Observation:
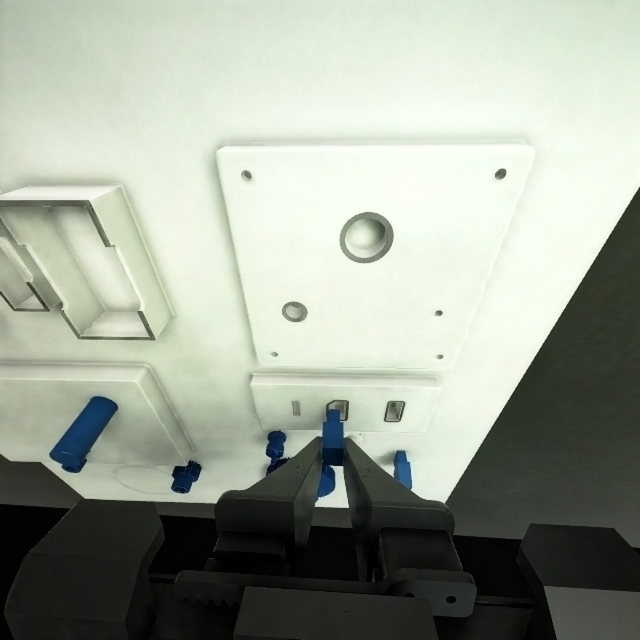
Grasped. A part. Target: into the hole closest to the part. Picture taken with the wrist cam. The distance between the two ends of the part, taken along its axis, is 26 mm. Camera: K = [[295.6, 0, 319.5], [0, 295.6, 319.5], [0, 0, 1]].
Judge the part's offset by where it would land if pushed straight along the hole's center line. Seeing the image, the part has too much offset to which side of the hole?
The left
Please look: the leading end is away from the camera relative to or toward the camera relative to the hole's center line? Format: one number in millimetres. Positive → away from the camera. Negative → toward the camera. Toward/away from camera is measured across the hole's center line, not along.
-1.6
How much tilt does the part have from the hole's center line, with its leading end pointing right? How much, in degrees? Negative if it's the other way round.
1
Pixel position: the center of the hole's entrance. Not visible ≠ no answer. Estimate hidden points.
x=337, y=410
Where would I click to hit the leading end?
x=333, y=416
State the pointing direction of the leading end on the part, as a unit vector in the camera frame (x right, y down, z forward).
[0.05, -0.63, 0.77]
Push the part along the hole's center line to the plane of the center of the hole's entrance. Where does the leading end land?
x=333, y=409
